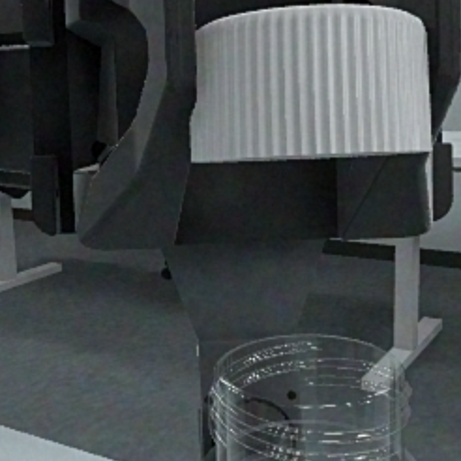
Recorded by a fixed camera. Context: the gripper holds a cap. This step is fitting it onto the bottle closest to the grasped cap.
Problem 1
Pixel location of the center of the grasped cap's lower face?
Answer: (309, 156)
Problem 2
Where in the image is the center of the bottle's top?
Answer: (308, 365)
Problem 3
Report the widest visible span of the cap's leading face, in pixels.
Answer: 240 px
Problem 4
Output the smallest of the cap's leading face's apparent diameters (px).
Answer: 5 px
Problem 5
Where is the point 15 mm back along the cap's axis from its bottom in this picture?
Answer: (305, 43)
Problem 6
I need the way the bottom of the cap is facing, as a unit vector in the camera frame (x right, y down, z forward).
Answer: [0.04, 1.00, 0.04]
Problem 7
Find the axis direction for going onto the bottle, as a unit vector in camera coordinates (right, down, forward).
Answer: [0.03, 0.98, 0.18]
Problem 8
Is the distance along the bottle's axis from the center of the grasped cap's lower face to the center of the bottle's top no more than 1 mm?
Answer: no
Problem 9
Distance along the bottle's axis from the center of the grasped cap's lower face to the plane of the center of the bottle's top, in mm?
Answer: 31 mm
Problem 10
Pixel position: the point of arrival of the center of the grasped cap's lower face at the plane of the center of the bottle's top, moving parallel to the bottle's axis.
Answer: (311, 372)
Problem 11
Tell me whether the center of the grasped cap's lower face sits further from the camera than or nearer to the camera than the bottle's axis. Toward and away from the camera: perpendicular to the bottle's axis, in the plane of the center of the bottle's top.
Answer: nearer
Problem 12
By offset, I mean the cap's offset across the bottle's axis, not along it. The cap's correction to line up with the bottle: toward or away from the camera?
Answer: Away
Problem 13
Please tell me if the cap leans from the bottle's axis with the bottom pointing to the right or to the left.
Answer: right
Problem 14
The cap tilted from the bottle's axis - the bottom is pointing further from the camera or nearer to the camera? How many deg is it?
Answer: nearer, 8°
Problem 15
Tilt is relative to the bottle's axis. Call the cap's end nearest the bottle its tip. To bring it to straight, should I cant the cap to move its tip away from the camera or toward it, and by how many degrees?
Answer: Tip away from the camera, 8°
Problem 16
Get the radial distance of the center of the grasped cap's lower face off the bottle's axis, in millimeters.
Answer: 3 mm
